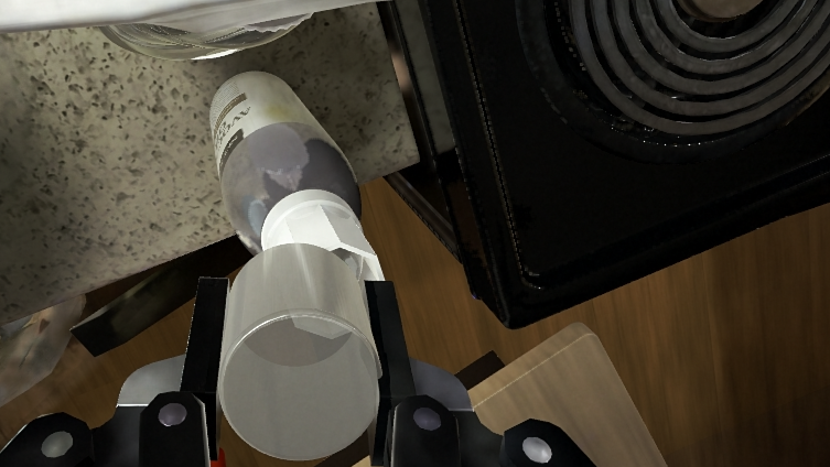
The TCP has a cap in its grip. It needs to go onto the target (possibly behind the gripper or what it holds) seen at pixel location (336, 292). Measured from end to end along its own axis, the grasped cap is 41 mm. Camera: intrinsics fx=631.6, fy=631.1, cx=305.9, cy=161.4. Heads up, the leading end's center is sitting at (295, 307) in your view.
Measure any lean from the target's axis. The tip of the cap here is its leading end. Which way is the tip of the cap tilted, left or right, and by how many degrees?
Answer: Right, 5 degrees
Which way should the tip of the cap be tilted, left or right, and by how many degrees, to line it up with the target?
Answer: Left, 5 degrees
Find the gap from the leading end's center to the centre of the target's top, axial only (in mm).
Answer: 5.4 mm
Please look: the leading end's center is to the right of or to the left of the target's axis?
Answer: left
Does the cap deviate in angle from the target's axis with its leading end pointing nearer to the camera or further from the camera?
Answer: further
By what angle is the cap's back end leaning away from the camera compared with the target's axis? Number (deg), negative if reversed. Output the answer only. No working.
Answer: -10
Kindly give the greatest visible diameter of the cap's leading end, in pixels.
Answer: 135 px
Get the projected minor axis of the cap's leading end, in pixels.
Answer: 126 px
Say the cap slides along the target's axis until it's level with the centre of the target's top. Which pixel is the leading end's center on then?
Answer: (292, 297)
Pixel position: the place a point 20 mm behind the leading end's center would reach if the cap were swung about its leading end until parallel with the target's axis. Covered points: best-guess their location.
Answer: (309, 351)
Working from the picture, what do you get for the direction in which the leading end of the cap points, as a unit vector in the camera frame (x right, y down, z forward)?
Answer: [-0.04, -0.18, 0.98]
